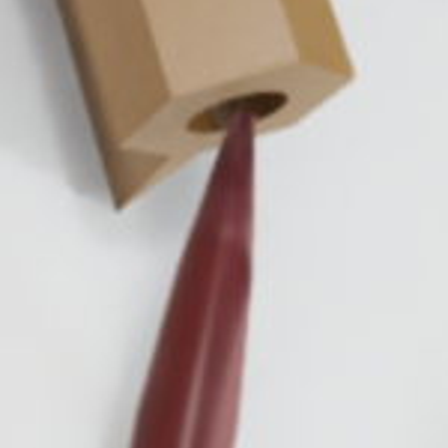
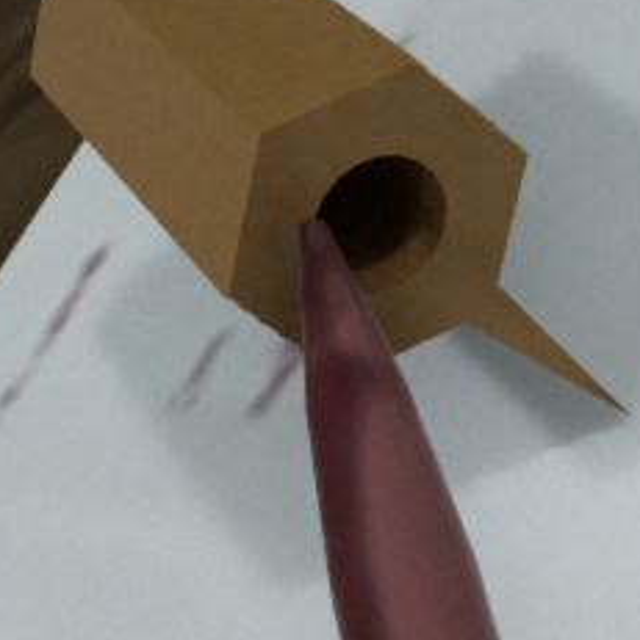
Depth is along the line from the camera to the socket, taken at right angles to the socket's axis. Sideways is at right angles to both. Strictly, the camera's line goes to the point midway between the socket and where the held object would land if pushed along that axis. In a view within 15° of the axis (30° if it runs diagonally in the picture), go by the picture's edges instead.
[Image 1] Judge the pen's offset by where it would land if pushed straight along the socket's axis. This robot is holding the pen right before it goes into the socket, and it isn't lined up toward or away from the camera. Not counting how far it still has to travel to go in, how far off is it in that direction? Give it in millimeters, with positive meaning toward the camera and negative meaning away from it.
+6 mm
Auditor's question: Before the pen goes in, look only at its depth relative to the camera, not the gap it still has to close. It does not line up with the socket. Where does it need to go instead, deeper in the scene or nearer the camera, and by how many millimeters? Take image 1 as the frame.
Deeper in the scene, 6 mm
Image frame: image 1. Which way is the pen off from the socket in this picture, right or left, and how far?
Right, 1 mm
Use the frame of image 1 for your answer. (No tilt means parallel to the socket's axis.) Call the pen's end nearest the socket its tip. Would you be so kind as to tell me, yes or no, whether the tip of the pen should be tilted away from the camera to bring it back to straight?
No
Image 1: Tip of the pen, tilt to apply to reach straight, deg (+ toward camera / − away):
5.9°
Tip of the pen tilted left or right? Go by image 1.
Right
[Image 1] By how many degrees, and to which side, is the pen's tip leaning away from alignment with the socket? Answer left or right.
26.2 degrees, right
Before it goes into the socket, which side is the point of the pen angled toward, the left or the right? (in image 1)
It's angled toward the right.
